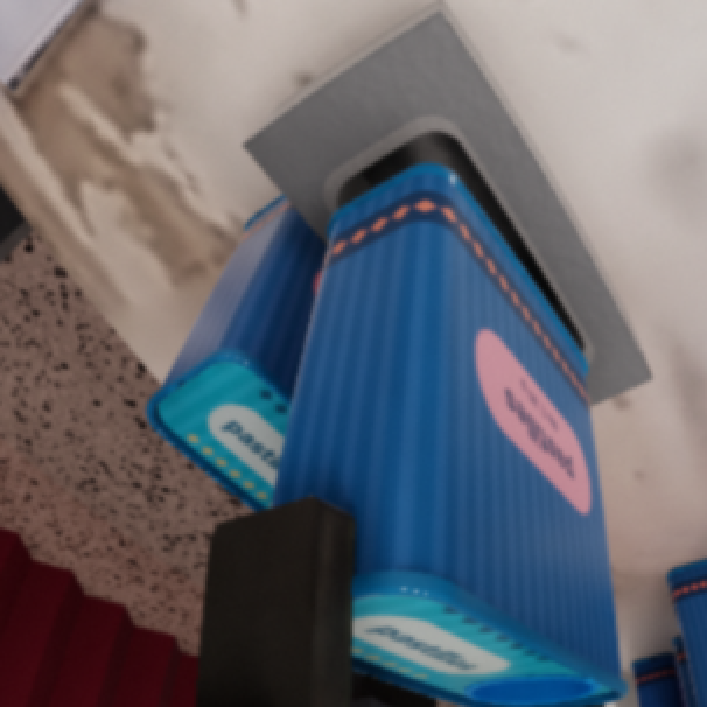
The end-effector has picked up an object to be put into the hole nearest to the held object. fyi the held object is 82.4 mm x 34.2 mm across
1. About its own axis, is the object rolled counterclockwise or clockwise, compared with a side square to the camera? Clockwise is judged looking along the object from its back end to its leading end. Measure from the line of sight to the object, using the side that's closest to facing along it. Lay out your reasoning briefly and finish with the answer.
Across its leading end, its midline runs from [416, 326] to [531, 275]
Square to the camera, that would run from [404, 303] to [538, 301]
So it's rolled about 31° counterclockwise
Answer: Counterclockwise
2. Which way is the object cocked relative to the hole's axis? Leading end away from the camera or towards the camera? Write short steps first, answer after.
If it were straight, the object would be seen about 33° from end-on
It's seen about 42° from end-on
Its back end leans 42 - 33 = 9° away from the camera, so its leading end points towards the camera
Answer: Towards
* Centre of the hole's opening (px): [470, 279]
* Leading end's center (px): [471, 301]
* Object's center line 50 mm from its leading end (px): [472, 468]
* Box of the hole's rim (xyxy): [337, 133, 582, 394]
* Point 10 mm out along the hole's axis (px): [472, 298]
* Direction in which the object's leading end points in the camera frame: [0.02, -0.80, 0.60]
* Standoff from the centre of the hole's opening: 13.9 mm
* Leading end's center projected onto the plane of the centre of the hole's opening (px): [469, 274]
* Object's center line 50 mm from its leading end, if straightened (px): [479, 441]
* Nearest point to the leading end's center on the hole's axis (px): [472, 306]
